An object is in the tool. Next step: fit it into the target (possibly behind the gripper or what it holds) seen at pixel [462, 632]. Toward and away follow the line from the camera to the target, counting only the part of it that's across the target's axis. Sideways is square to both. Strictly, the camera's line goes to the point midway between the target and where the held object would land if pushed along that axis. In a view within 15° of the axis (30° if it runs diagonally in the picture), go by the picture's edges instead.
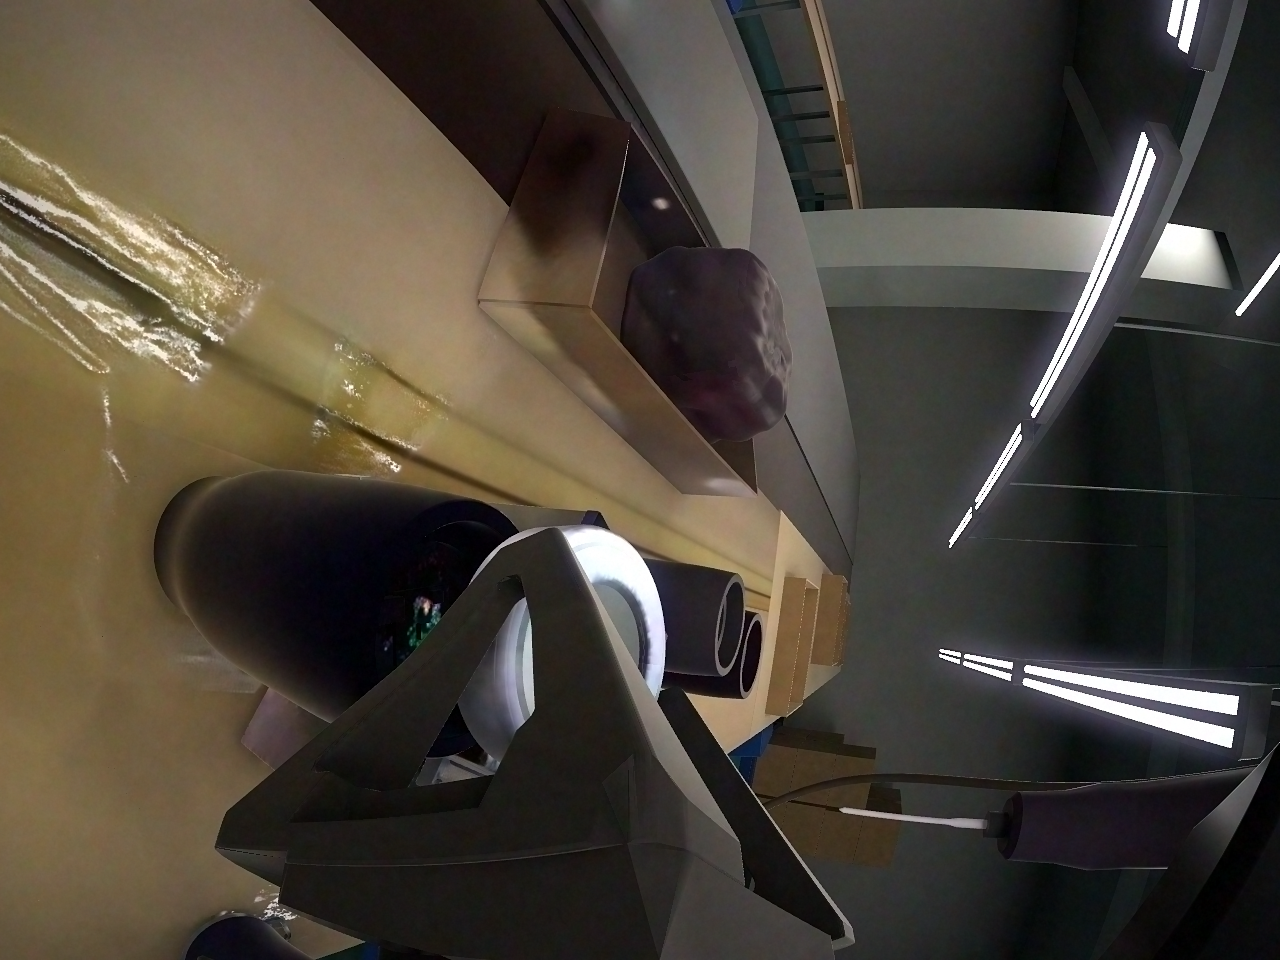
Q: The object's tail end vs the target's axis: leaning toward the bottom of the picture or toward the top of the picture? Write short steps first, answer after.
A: Leading end at (551, 651)
10 mm back along its center line: (583, 654)
If it were straight, that would be at (587, 659)
The difference has a component of 3.4 px toward the top of the picture
At about 4.27 px/mm, that's 3.4 / 4.27 = 0.8 mm
Its tail end leans asin(0.8 / 10) = 5° that way, so its leading end points toward the bottom of the picture
So: up
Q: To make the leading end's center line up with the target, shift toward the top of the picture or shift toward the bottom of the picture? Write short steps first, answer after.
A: Leading end at (551, 651), target at (462, 632)
Gap along the axis ≈ 32.0 mm
Pushed straight in, it lands at (454, 626)
Its miss has a component of 4.3 px toward the top of the picture
Scale that way ≈ 3.6 px/mm
Offset = 4.3 / 3.6 = 1.2 mm
So: down
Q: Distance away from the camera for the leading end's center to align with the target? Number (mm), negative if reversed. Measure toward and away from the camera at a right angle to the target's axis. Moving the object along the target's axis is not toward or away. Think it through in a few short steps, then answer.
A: Leading end at (551, 651), target at (462, 632)
Gap along the axis ≈ 32.0 mm
Pushed straight in, it lands at (454, 626)
Its miss has a component of 9.6 px nearer to the camera
Scale that way ≈ 2.4 px/mm
Offset = 9.6 / 2.4 = 4.0 mm
So: 4.0
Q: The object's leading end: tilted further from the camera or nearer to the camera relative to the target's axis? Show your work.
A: If it were straight, the object would be seen about 58° from end-on
It's seen about 47° from end-on
Its tail end leans 58 - 47 = 11° nearer to the camera, so its leading end points further from the camera
So: further
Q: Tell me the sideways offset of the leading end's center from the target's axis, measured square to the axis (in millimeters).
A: 4.2 mm
